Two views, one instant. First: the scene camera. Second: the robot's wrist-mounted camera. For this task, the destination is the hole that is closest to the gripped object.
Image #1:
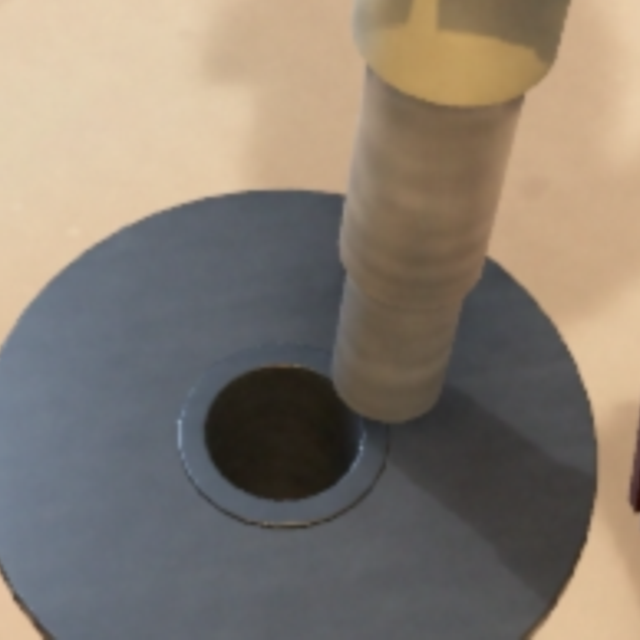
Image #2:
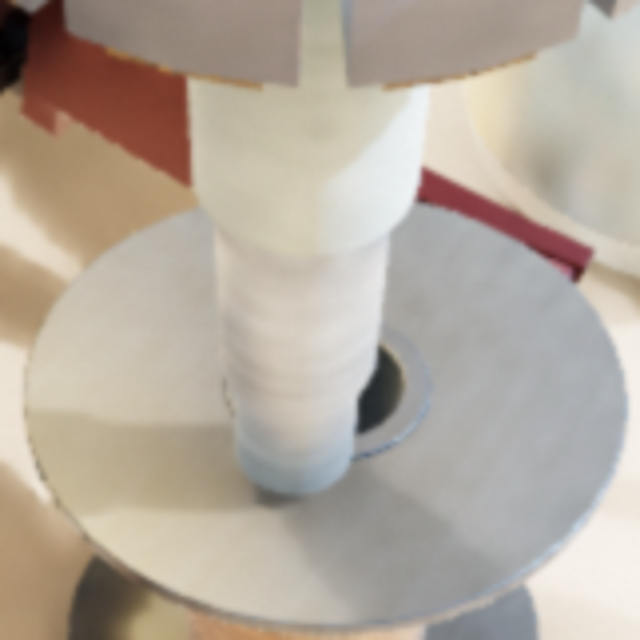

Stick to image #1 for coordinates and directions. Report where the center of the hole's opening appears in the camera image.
(283, 431)
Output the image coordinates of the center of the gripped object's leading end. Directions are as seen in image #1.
(386, 381)
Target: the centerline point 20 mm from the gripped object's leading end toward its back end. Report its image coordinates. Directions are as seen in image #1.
(413, 243)
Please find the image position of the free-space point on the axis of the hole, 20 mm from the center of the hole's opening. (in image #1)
(284, 306)
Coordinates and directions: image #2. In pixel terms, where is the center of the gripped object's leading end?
(293, 453)
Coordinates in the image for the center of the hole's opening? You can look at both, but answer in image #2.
(327, 382)
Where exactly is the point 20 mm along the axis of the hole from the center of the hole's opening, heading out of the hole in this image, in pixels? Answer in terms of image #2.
(337, 260)
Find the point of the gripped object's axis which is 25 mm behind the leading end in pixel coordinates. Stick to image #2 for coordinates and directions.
(299, 319)
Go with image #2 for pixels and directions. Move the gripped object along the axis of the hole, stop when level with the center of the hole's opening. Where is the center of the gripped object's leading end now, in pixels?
(293, 461)
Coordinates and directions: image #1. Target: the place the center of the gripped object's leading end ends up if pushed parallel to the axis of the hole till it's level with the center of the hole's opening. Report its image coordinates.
(385, 390)
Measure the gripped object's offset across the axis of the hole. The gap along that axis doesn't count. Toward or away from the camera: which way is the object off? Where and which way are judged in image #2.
Toward the camera
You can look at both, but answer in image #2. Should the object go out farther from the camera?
Yes
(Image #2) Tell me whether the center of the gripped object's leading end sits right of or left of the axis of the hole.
Left
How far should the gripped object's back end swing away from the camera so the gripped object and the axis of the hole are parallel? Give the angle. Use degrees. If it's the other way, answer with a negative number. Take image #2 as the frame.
+5
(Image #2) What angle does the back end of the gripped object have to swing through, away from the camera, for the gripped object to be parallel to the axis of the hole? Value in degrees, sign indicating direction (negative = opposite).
+5
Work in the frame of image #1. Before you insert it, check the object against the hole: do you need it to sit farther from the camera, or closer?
Closer
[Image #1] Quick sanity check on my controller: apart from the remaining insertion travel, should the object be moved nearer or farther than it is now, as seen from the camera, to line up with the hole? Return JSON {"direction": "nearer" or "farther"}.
{"direction": "nearer"}
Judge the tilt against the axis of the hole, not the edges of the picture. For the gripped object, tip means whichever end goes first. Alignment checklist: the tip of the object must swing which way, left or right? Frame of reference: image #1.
right
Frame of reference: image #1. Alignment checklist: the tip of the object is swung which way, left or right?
left
